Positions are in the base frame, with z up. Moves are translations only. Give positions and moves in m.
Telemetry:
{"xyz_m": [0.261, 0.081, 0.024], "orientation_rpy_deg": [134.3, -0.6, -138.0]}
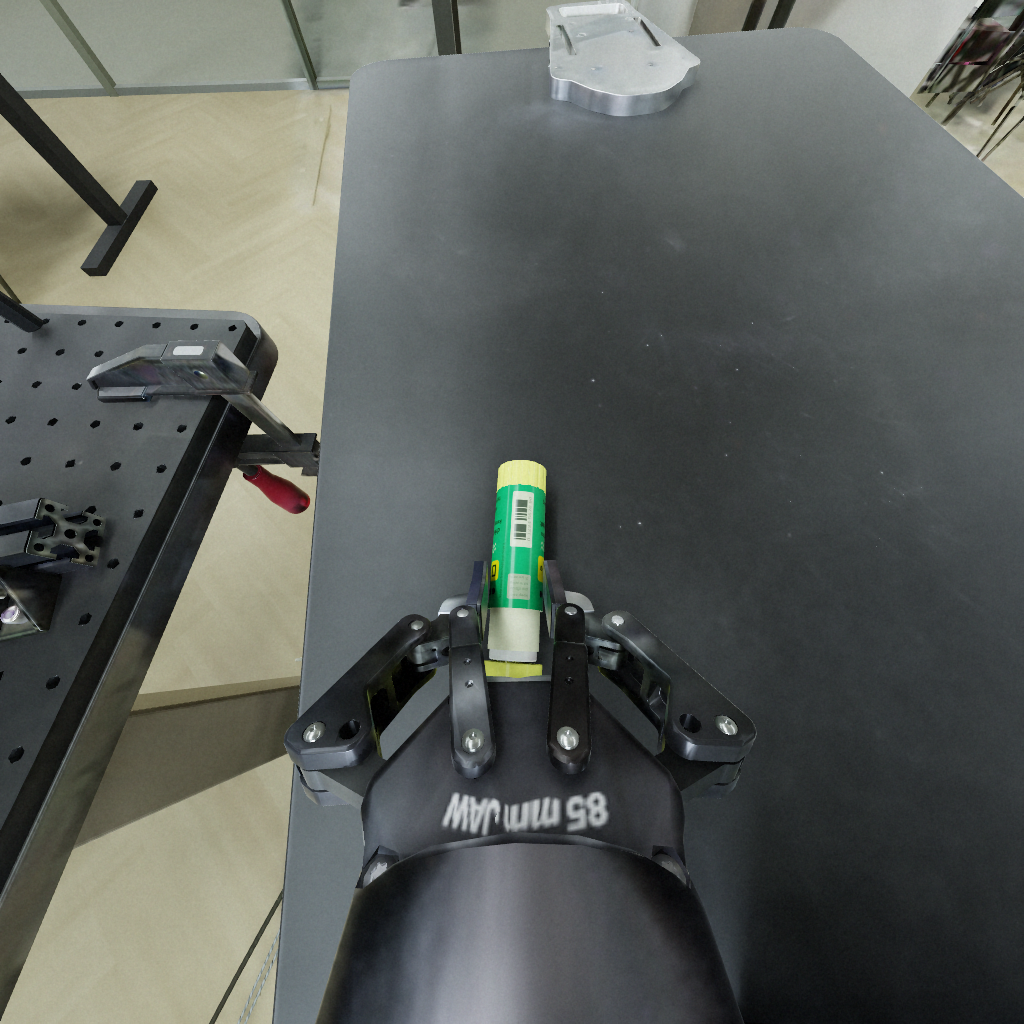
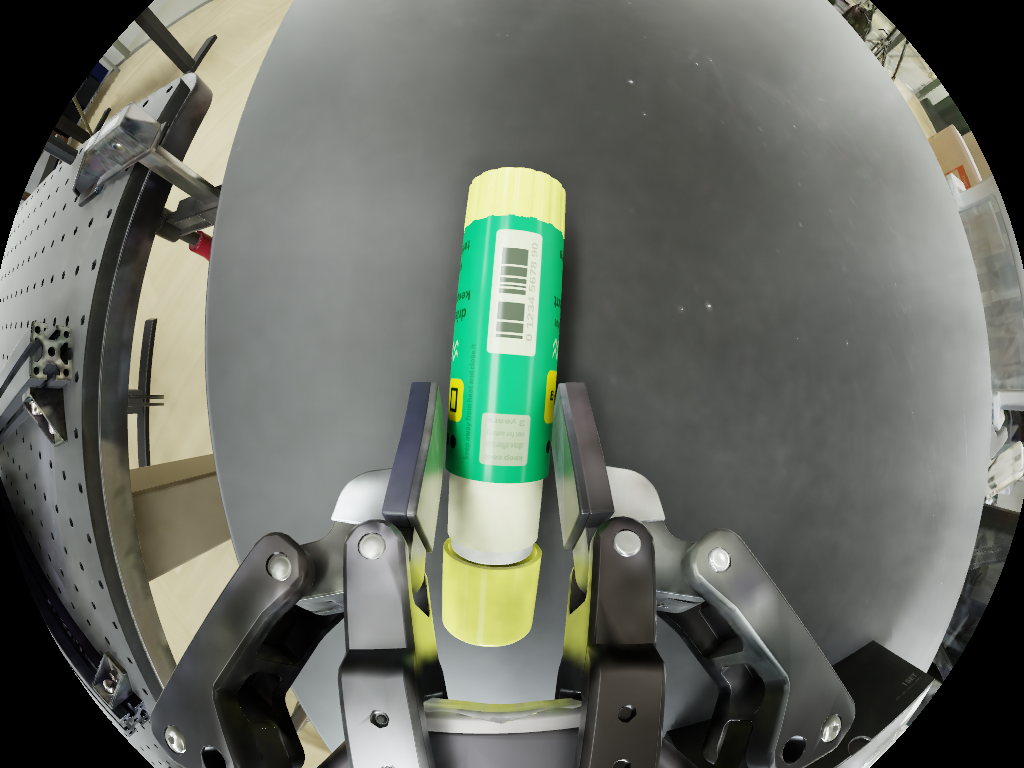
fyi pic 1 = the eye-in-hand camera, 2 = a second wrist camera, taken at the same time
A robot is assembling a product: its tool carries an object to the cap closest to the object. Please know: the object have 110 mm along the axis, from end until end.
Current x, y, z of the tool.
[0.261, 0.081, 0.024]
